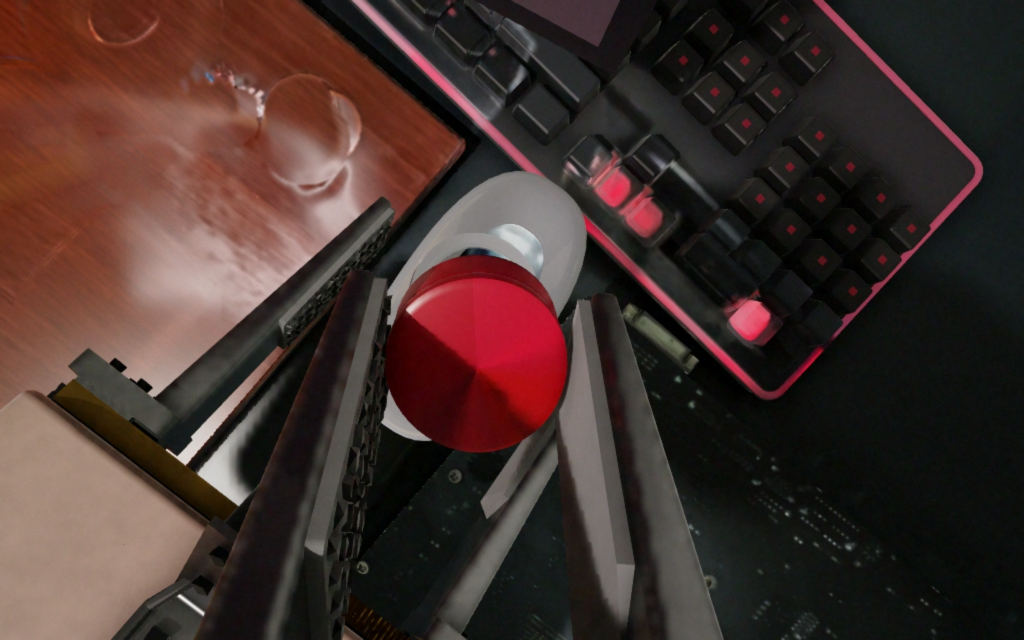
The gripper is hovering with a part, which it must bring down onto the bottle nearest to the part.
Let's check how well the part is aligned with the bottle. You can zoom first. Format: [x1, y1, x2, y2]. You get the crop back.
[310, 150, 630, 470]
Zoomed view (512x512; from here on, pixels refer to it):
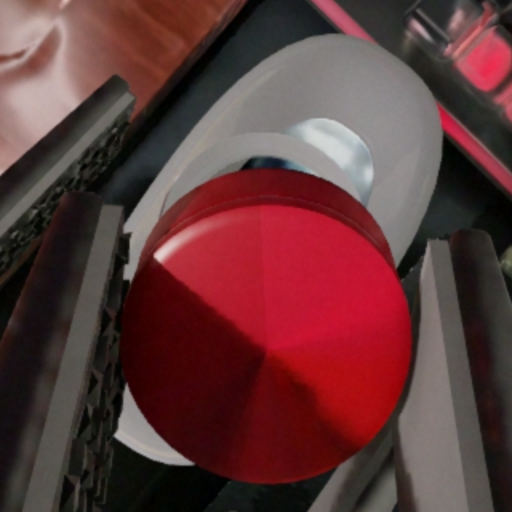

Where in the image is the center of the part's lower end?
(268, 297)

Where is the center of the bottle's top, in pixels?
(264, 235)

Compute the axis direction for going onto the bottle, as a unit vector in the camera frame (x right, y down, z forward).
[-0.06, 0.01, 1.00]

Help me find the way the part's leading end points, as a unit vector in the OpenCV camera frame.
[-0.05, -0.27, 0.96]

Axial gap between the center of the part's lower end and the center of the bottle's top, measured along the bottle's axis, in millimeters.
Hard to tell from nearly end-on: roughly 0 to 13 mm. A side view would help.

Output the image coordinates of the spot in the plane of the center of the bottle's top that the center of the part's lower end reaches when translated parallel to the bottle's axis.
(267, 296)

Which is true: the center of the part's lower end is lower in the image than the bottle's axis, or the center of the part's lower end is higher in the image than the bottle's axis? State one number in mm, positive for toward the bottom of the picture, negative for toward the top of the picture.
7

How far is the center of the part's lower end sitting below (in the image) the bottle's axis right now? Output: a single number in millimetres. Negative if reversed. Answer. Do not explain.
7

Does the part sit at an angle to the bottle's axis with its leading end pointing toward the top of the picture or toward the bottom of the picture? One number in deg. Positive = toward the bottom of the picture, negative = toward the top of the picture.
-16

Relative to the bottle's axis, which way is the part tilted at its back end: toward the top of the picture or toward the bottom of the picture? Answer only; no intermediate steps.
Down
